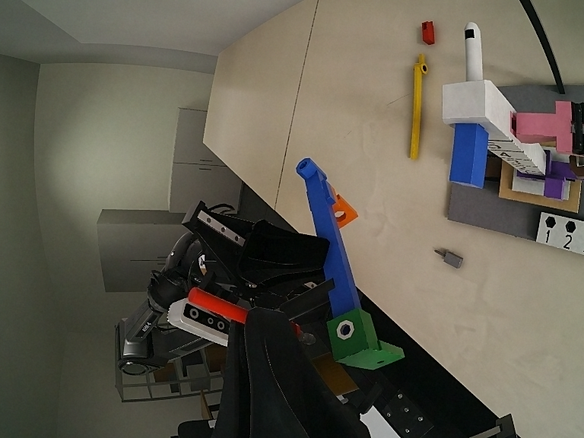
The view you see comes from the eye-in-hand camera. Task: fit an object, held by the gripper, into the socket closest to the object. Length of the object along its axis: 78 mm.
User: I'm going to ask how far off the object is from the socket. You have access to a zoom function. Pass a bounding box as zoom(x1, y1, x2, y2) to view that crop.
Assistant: zoom(260, 300, 360, 400)
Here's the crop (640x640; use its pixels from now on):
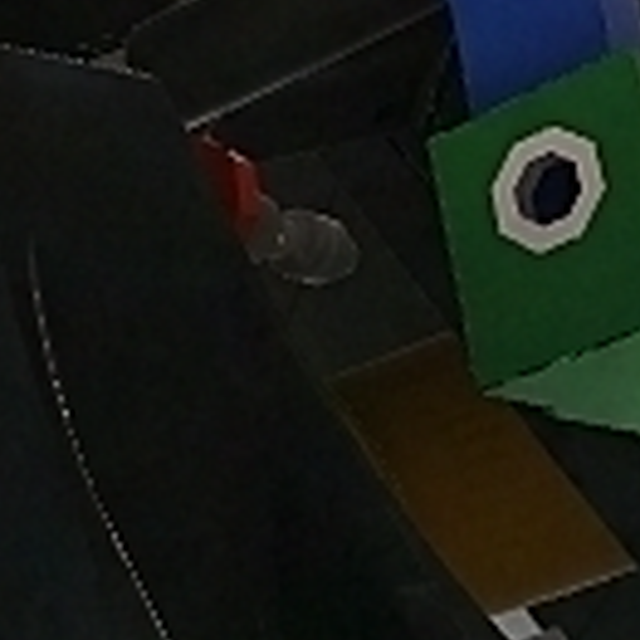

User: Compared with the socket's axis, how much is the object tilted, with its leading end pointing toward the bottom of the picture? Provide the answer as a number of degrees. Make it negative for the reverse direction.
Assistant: 0

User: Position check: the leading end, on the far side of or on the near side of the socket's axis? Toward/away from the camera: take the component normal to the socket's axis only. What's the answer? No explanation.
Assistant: Far side

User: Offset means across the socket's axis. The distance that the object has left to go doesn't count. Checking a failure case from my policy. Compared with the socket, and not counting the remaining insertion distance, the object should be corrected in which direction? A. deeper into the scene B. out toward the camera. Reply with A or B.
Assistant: B
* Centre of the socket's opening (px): (547,189)
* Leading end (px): (345,258)
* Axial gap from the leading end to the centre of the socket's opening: 11.1 mm
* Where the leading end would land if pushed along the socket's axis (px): (416,280)
